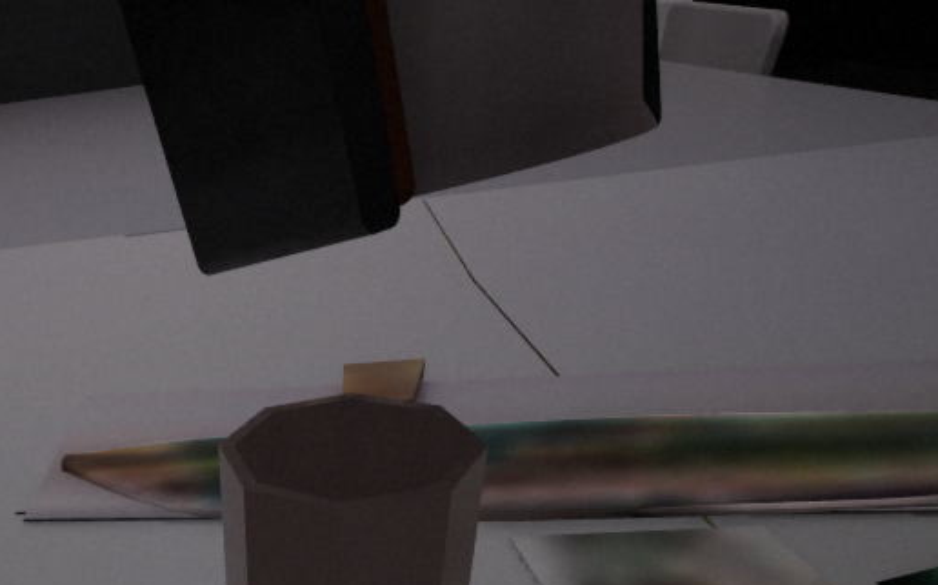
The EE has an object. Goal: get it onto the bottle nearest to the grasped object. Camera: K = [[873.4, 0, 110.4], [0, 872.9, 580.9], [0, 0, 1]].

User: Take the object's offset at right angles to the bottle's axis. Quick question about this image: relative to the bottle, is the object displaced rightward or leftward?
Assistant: It's displaced rightward.

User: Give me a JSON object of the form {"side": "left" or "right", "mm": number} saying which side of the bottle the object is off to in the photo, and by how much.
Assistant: {"side": "right", "mm": 5.8}

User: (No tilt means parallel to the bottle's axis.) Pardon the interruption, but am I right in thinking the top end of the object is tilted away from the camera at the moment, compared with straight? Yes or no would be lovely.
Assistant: Yes

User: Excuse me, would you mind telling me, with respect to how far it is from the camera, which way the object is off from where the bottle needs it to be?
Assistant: Too far from the camera

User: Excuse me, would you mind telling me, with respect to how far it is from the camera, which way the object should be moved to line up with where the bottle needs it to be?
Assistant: Nearer the camera

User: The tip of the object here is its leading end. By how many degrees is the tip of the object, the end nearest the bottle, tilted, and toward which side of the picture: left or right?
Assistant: 9° to the right

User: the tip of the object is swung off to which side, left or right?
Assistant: right

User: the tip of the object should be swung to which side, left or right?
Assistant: left
